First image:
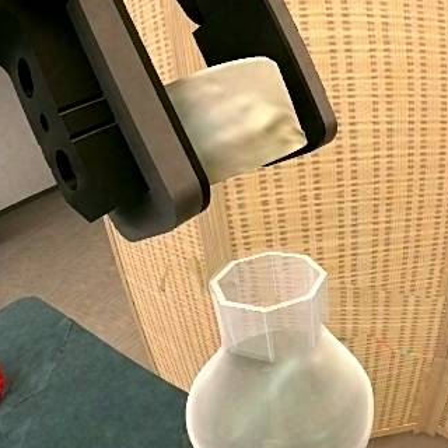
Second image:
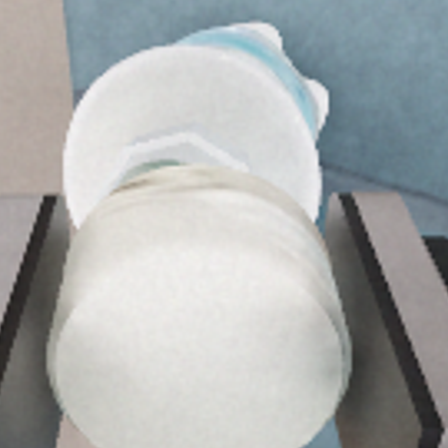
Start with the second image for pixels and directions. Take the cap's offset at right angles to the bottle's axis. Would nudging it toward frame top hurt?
No
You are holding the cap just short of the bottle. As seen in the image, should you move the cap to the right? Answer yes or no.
No
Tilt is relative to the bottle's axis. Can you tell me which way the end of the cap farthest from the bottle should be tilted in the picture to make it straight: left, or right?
Left
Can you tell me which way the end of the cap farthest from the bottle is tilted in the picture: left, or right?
Right
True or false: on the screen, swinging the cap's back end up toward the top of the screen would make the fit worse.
False
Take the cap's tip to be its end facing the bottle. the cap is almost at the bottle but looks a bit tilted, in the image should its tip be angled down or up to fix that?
its tip should be angled down.
